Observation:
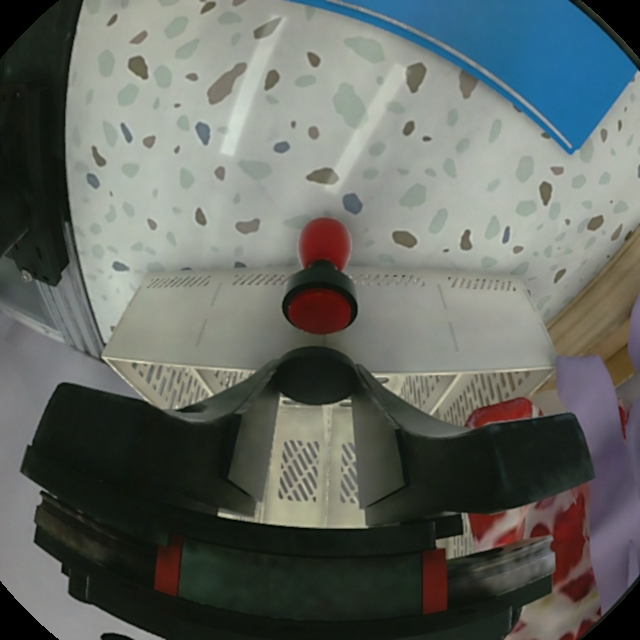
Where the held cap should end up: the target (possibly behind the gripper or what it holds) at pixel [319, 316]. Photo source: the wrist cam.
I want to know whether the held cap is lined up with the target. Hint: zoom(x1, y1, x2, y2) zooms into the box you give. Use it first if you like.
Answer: zoom(210, 260, 370, 420)
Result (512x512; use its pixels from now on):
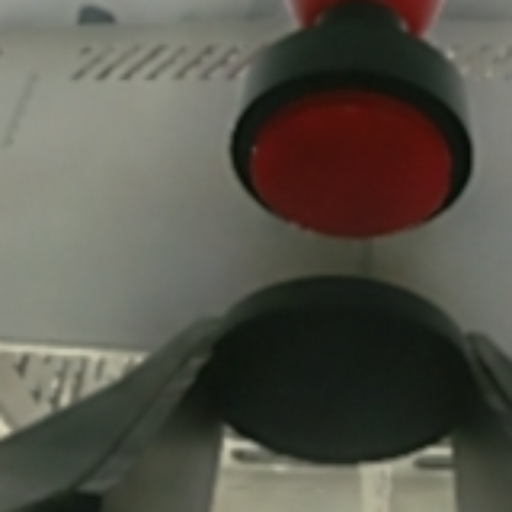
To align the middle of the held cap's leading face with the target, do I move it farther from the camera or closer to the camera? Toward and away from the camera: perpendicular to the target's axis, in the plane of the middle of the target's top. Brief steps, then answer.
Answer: Leading end at (340, 362), target at (349, 179)
Gap along the axis ≈ 24.1 mm
Pushed straight on, it lands at (349, 237)
Its miss has a component of 57.8 px farther from the camera
Scale that way ≈ 3.95 px/mm
Offset = 57.8 / 3.95 = 14.6 mm
=> closer
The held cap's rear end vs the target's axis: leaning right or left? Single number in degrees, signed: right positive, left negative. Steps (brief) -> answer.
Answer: Leading end at (340, 362)
10 mm back along its center line: (336, 416)
If it were straight, that would be at (335, 421)
The difference has a component of 0.5 px right
At about 6.88 px/mm, that's 0.5 / 6.88 = 0.1 mm
Its rear end leans asin(0.1 / 10) = 1° that way, so its leading end points left
=> 1
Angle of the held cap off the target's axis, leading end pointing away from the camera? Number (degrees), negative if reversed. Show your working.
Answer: Leading end at (340, 362)
10 mm back along its center line: (336, 416)
If it were straight, that would be at (335, 421)
The difference has a component of 3.9 px closer to the camera
At about 3.03 px/mm, that's 3.9 / 3.03 = 1.3 mm
Its rear end leans asin(1.3 / 10) = 7° that way, so its leading end points farther from the camera
=> 7
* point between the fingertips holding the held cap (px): (343, 294)
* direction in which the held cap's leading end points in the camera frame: [0.04, -0.67, 0.75]
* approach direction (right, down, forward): [0.05, -0.76, 0.65]
